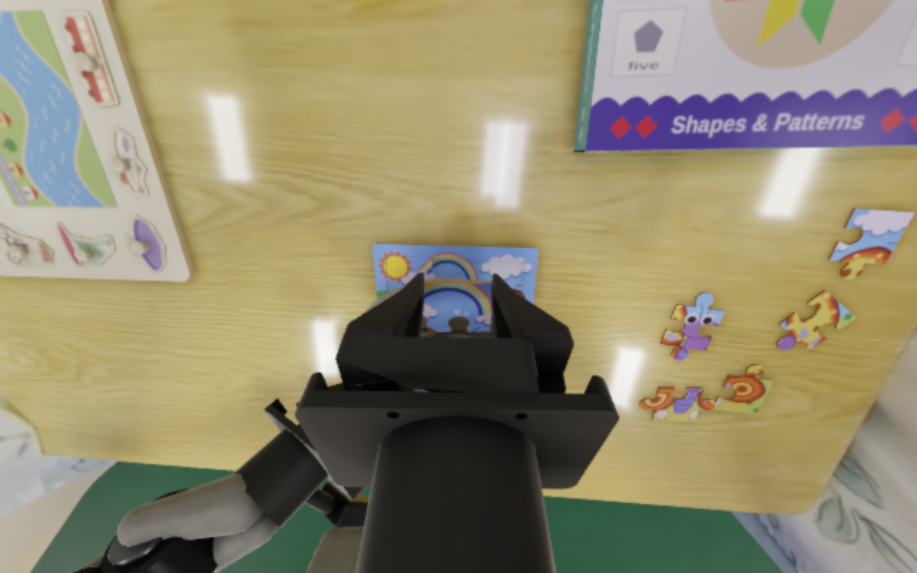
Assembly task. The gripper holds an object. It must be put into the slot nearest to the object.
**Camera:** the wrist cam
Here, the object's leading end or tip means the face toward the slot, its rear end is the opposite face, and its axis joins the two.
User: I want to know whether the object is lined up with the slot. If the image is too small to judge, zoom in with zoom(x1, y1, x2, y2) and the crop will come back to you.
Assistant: zoom(290, 170, 570, 450)
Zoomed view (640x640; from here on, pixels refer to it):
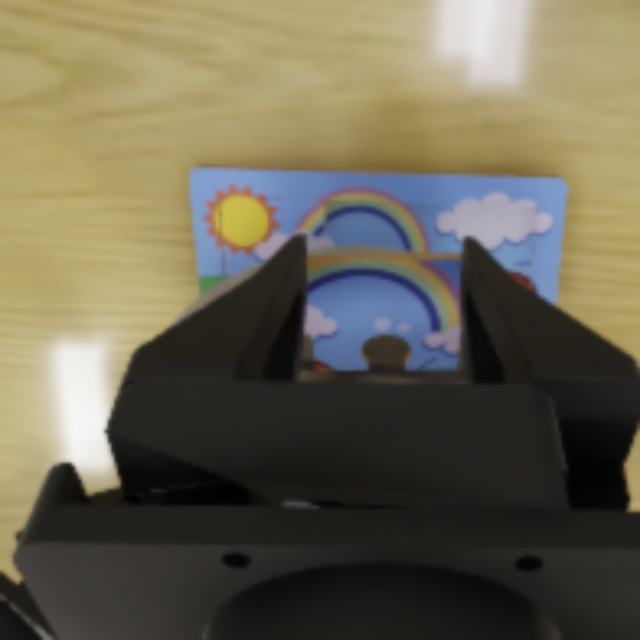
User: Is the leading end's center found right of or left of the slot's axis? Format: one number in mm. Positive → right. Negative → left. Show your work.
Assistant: Leading end at [386, 367], slot at [347, 367]
Gap along the axis ≈ 2.2 mm
Pushed straight in, it lands at [386, 372]
Its miss has a component of 39.2 px right
Scale that way ≈ 3.31 px/mm
Offset = 39.2 / 3.31 = 11.8 mm
Answer: +11.8
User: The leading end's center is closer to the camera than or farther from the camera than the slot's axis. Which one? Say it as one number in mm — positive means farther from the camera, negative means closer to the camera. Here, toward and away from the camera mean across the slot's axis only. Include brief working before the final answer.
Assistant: Leading end at [386, 367], slot at [347, 367]
Gap along the axis ≈ 2.2 mm
Pushed straight in, it lands at [386, 372]
Its miss has a component of 6.3 px closer to the camera
Scale that way ≈ 2.44 px/mm
Offset = 6.3 / 2.44 = 2.6 mm
Answer: -2.6
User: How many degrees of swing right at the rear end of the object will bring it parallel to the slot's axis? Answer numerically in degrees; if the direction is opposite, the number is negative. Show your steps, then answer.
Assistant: Leading end at [386, 367]
30 mm back along its center line: [384, 292]
If it were straight, that would be at [385, 291]
The difference has a component of 1.3 px left
At about 3.65 px/mm, that's 1.3 / 3.65 = 0.4 mm
Its rear end leans asin(0.4 / 30) = 1° that way, so its leading end points right
Answer: +1
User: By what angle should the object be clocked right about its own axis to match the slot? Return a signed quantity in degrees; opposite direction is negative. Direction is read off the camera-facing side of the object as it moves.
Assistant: -6
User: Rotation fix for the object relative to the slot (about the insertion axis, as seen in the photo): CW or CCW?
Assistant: CW
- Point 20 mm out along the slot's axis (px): [344, 319]
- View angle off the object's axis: 42°
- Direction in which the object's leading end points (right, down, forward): [0.02, 0.77, 0.64]
